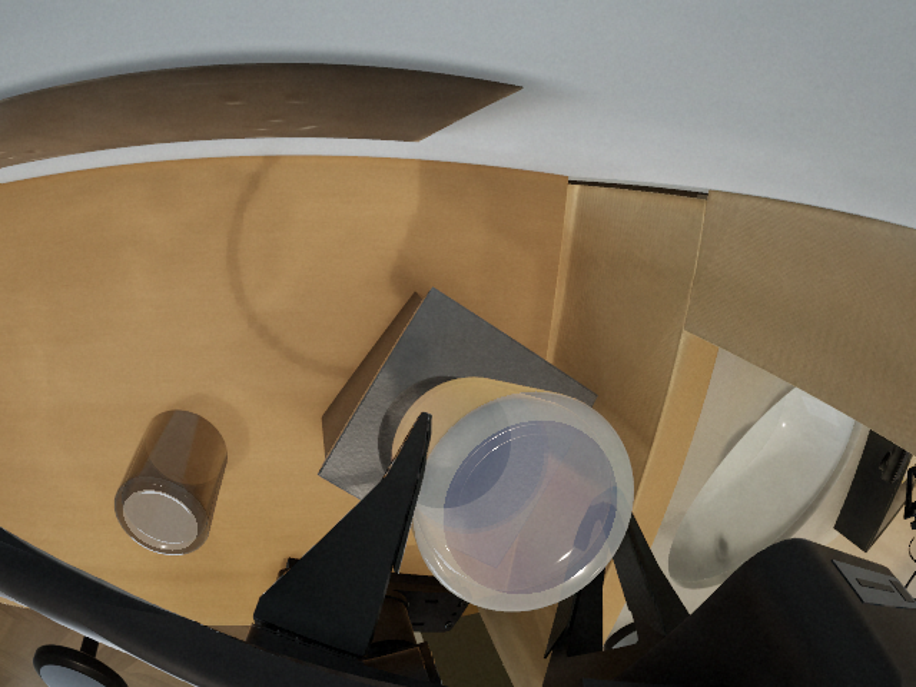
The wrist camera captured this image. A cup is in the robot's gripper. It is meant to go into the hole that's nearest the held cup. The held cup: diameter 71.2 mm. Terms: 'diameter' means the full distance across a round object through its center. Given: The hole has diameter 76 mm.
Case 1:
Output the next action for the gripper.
Shift the cup 2.3 mm left and 2.6 mm down in the image. Then push it straight in.
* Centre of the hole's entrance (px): (446, 443)
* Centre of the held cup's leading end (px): (473, 457)
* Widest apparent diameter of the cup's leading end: 160 px
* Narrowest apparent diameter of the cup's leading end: 153 px
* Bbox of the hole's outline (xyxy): [377, 375, 511, 508]
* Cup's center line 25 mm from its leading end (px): (486, 470)
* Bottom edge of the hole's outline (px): (446, 508)
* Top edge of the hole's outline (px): (446, 375)
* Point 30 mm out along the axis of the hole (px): (456, 453)
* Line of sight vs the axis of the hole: 13°
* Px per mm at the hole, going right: 1.8
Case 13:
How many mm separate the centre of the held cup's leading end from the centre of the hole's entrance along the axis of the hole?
Hard to tell when looking along the axis: probably 35 to 61 mm. A look from the side would help.
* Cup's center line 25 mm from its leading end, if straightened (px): (487, 469)
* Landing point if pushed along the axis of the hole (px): (450, 439)
